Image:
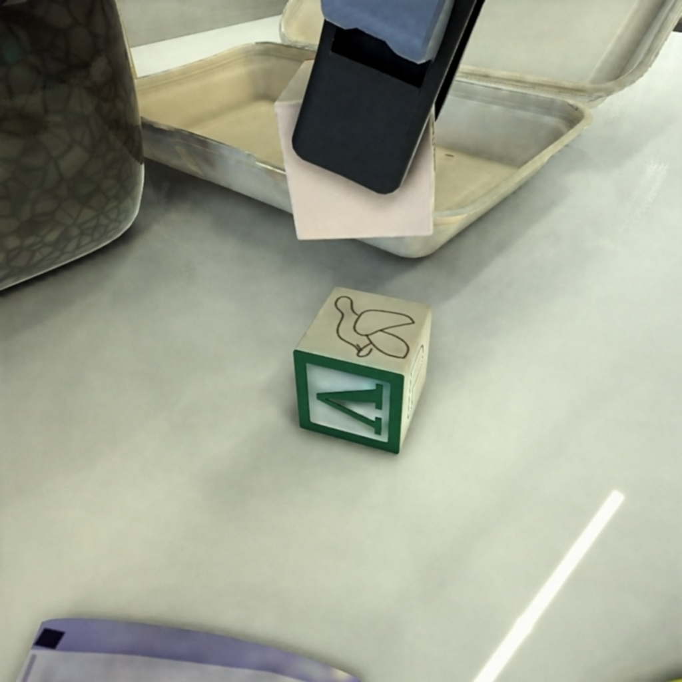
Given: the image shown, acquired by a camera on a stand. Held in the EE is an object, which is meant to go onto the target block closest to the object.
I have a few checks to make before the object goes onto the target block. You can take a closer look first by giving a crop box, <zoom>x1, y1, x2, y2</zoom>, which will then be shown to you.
<zoom>130, 70, 500, 440</zoom>
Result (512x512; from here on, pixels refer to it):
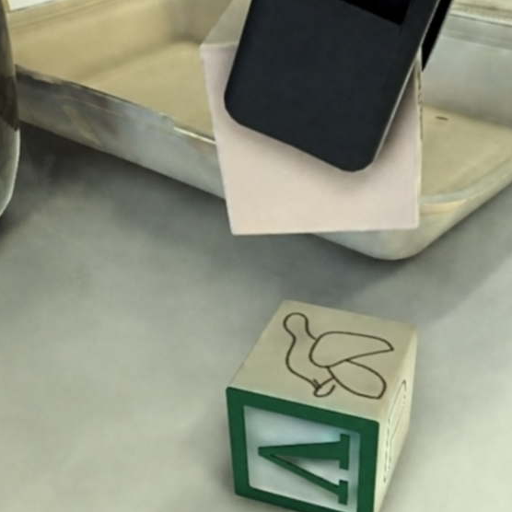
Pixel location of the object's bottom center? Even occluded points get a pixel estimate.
[333, 188]
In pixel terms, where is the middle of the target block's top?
[326, 354]
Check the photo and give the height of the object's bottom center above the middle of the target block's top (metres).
0.0353 m
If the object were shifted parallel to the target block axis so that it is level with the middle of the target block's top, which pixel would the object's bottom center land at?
[330, 354]
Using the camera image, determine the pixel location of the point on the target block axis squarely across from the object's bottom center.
[328, 188]
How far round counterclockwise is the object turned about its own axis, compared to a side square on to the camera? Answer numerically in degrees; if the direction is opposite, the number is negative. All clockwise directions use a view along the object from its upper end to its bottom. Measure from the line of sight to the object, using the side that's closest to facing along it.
-8
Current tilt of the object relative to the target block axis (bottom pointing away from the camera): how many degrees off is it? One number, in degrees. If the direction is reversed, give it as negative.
-1
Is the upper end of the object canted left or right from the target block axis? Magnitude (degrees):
left, 6 deg
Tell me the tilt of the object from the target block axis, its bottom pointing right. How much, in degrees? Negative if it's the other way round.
6
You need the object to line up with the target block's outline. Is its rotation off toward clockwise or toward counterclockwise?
It's off toward counterclockwise.
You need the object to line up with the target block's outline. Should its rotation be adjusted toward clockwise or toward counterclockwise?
It should be adjusted toward clockwise.
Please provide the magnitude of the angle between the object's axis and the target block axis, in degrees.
6 deg
